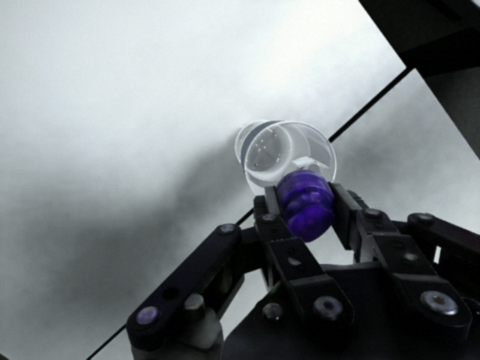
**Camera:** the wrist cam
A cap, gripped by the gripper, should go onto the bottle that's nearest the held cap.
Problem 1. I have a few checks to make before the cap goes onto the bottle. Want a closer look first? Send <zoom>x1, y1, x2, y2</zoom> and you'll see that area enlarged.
<zoom>230, 140, 340, 250</zoom>
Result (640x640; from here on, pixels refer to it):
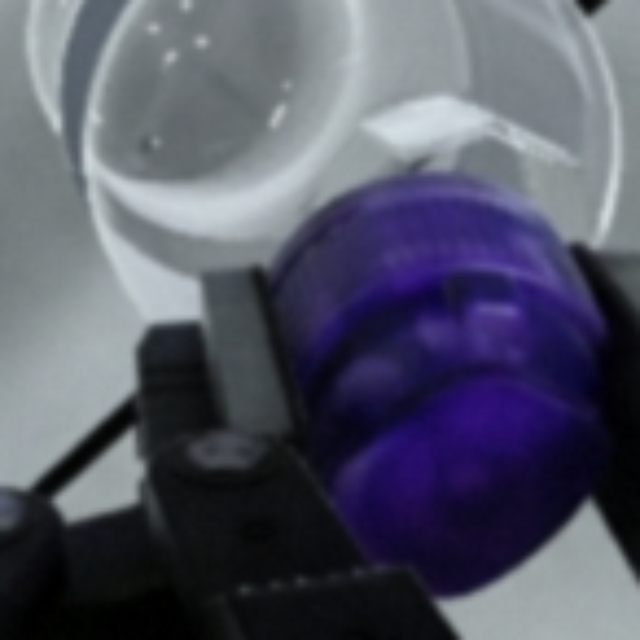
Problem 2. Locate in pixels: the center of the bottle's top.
(481, 247)
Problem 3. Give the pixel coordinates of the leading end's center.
(414, 312)
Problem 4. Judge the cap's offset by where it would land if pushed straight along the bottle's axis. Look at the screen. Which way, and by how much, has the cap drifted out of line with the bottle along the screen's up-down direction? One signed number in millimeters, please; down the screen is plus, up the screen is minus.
+4.9 mm
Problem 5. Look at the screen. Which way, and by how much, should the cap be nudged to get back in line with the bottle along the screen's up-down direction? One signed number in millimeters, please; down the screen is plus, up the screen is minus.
-4.9 mm
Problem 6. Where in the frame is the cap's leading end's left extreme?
(252, 309)
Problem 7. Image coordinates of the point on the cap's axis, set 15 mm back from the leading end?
(444, 399)
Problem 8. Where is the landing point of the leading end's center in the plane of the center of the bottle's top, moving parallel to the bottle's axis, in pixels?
(395, 294)
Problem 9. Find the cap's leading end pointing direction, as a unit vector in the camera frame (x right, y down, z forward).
[0.01, -0.49, 0.87]
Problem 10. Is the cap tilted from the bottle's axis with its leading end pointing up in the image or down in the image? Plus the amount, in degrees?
17 degrees up
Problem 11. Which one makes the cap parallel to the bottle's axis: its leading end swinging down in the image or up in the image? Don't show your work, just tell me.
Down
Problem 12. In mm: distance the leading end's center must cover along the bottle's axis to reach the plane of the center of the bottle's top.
7.0 mm
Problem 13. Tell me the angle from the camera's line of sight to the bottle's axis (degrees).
23
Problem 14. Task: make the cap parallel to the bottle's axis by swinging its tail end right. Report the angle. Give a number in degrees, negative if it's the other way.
4
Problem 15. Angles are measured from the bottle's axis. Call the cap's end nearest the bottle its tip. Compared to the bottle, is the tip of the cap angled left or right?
Right.
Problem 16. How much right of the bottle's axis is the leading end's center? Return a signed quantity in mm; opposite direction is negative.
-8.9
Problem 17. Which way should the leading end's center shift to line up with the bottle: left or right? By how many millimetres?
8.9 mm right
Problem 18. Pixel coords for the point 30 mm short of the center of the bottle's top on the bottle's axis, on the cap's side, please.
(593, 325)
